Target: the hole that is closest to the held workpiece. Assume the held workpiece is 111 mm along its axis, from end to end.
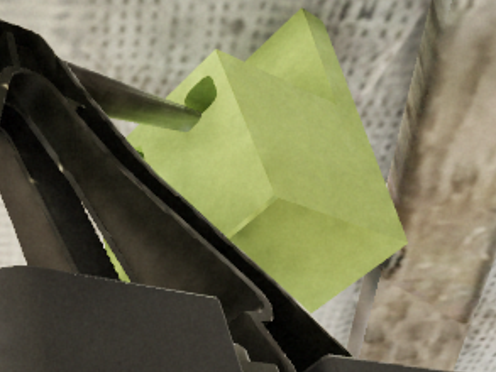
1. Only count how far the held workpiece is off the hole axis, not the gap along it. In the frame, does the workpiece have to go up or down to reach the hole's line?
It has to go up in the frame.
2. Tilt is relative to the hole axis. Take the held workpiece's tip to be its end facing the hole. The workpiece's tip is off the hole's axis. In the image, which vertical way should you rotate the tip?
Down
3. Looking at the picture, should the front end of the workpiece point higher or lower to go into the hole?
lower
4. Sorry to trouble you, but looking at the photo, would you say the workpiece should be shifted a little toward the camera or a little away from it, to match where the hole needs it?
away
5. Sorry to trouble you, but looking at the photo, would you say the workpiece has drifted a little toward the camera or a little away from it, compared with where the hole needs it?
toward
